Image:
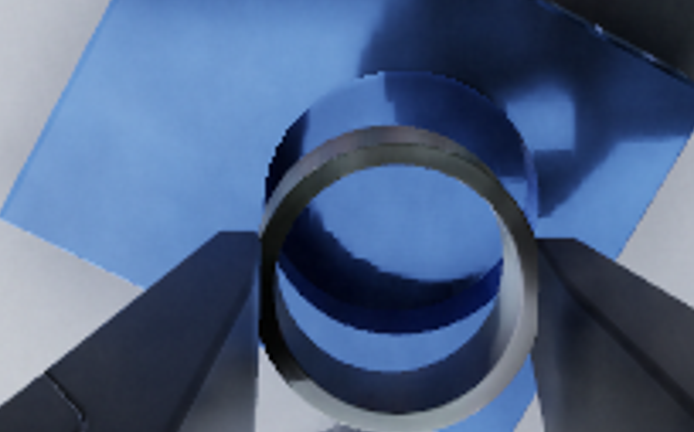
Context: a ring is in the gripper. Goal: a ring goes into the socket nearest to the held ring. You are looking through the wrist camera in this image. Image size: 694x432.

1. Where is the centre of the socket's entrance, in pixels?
(401, 205)

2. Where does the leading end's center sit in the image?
(389, 258)

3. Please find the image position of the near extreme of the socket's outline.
(365, 75)

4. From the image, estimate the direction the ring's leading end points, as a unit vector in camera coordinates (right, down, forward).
[0.00, -0.01, 1.00]

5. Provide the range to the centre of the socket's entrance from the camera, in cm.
12.9 cm

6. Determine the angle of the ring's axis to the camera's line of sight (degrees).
16.3°

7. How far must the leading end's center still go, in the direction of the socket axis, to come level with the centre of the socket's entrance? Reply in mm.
13.4 mm

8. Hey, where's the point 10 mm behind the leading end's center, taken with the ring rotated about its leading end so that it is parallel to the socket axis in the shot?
(400, 302)

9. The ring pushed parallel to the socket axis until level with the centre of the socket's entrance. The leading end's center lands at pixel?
(377, 210)

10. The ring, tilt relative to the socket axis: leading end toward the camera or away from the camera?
Away

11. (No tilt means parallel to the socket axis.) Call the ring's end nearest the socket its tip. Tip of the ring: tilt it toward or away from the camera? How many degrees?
Toward, 7.5°

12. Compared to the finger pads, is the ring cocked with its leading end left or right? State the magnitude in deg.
Left, 0.2°
